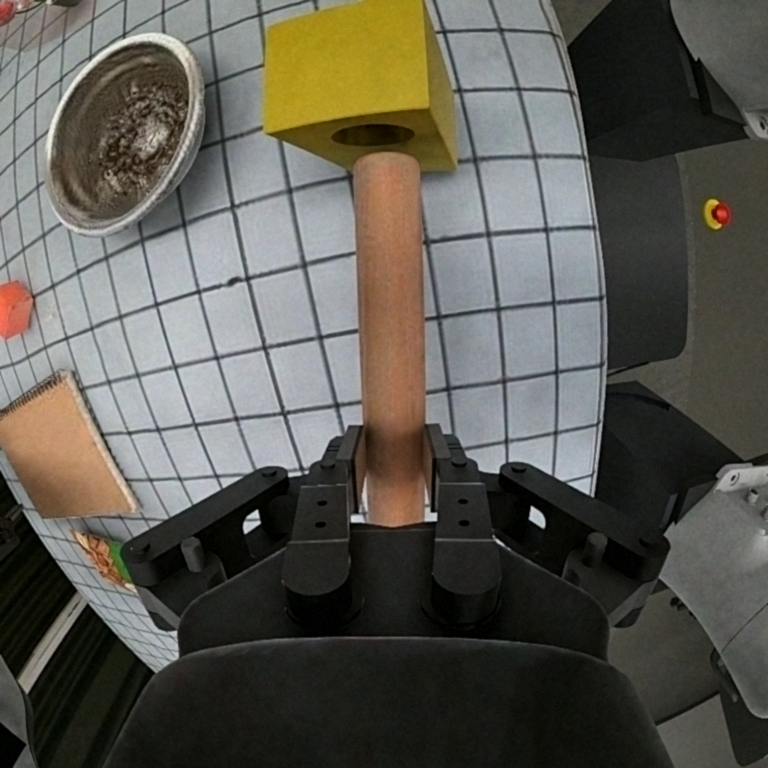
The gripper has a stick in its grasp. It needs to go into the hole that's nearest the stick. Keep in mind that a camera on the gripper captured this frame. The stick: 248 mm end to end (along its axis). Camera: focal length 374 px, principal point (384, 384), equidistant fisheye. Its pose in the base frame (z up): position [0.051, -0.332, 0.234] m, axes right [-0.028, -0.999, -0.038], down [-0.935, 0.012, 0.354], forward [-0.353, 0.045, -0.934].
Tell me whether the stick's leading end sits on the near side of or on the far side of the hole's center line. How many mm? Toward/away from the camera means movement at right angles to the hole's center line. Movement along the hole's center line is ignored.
11 mm to the far side

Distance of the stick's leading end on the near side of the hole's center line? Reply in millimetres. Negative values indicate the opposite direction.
-11

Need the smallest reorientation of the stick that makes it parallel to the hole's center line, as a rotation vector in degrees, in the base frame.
[0, -8, -1]

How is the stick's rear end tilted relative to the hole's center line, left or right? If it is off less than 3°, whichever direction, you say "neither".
neither

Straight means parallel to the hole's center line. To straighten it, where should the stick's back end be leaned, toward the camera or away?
It should be leaned away from the camera.

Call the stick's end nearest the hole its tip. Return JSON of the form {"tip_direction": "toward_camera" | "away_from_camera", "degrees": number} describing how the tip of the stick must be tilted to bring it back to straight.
{"tip_direction": "toward_camera", "degrees": 8}

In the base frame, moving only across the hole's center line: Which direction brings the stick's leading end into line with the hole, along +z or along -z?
+z

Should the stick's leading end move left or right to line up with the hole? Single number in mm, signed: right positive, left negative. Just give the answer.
-5

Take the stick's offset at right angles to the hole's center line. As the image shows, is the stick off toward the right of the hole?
Yes
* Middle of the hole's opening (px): (372, 136)
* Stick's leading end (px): (385, 160)
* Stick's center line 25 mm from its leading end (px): (387, 215)
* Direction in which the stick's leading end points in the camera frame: [-0.03, -0.98, -0.22]
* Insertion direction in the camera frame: [-0.03, -0.94, -0.35]
